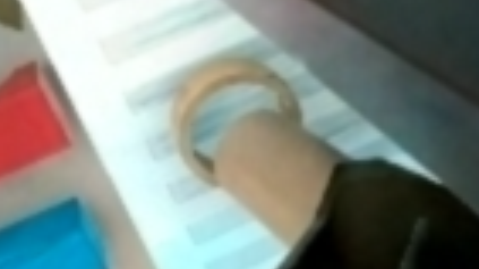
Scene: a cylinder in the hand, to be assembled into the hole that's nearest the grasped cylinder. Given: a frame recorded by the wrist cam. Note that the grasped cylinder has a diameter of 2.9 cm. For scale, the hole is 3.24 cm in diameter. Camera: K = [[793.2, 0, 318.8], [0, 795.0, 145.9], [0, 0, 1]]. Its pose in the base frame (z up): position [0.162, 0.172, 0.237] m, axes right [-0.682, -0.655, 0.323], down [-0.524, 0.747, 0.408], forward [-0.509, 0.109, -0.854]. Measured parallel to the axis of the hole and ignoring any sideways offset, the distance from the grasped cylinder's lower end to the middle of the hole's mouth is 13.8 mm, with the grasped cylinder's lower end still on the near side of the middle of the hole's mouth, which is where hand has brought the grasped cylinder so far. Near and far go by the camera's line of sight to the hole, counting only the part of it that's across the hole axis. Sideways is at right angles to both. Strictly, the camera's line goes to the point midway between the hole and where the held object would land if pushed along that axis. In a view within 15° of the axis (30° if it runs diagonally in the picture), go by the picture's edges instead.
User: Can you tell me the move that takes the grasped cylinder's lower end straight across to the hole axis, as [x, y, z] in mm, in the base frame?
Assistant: [1.9, -0.2, 0.0]
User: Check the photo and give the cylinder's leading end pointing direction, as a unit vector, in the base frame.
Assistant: [0.13, 0.17, -0.98]
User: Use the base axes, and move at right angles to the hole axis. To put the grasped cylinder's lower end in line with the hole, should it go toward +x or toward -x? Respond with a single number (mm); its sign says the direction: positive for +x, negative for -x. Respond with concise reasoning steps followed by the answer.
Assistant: Move to the right ≈ -0.5 mm, along [-0.34, -0.94, 0.00]
Move further from the camera ≈ -1.9 mm, along [-0.94, 0.34, 0.00]
x: -0.5 × -0.34 + -1.9 × -0.94 = 2.0 mm
Answer: 2.0
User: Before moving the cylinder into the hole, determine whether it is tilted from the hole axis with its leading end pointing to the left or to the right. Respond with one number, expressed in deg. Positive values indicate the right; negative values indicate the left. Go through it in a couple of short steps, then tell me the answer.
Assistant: Leading end at (257, 155)
30 mm back along its center line: (308, 193)
If it were straight, that would be at (286, 201)
The difference has a component of 22.9 px to the right
At about 3.72 px/mm, that's 22.9 / 3.72 = 6.2 mm
Its back end leans asin(6.2 / 30) = 12° that way, so its leading end points to the left
Answer: -12
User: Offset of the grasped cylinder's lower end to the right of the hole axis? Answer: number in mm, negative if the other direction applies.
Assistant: 0.5
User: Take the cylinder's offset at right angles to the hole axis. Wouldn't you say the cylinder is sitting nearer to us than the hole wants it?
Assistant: No
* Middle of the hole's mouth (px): (242, 132)
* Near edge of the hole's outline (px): (217, 91)
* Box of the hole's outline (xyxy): [190, 83, 292, 179]
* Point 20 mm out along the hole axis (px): (258, 159)
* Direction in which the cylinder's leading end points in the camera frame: [-0.52, -0.34, 0.78]
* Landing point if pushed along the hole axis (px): (246, 136)
